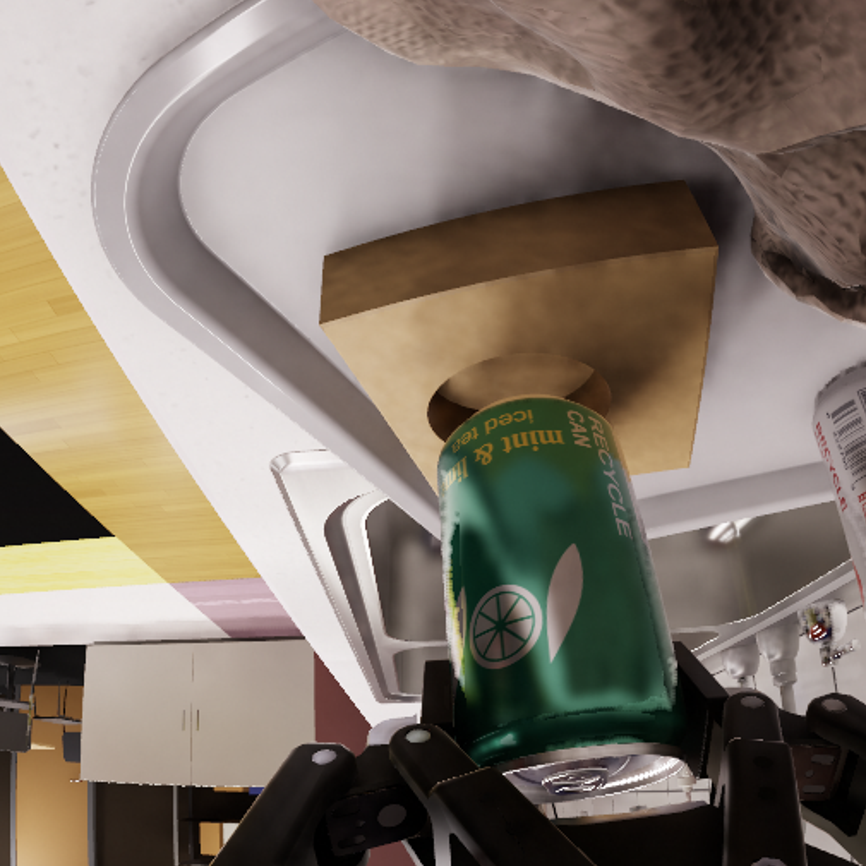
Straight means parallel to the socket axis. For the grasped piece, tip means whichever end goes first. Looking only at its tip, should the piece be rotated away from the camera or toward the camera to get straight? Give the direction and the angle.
Toward the camera, 11.1°
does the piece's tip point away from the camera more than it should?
yes
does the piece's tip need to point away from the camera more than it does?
no
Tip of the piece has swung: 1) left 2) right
1
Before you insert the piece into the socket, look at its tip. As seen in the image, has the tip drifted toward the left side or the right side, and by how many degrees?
The left side, 2.1 degrees
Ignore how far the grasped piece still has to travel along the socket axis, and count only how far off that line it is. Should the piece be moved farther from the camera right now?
No
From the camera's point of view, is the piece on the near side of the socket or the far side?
The far side.
